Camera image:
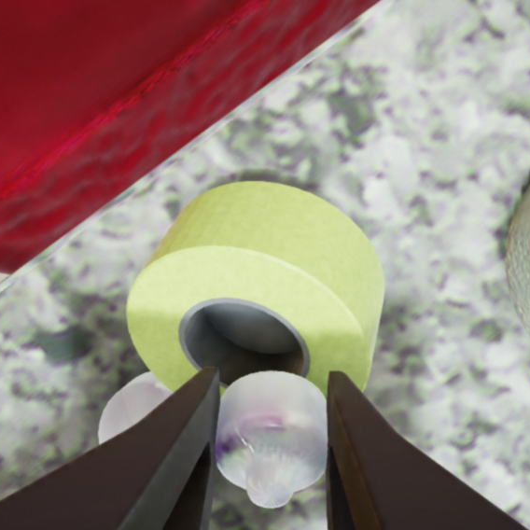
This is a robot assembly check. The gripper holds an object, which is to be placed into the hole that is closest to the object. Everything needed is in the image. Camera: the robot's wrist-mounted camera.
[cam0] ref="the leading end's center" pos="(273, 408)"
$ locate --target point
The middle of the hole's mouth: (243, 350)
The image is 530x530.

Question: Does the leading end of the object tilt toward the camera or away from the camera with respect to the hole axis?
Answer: away
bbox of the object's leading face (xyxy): [218, 368, 329, 445]
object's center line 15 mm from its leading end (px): (270, 469)
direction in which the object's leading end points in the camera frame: [0.04, -0.57, 0.82]
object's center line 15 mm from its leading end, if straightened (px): (253, 470)
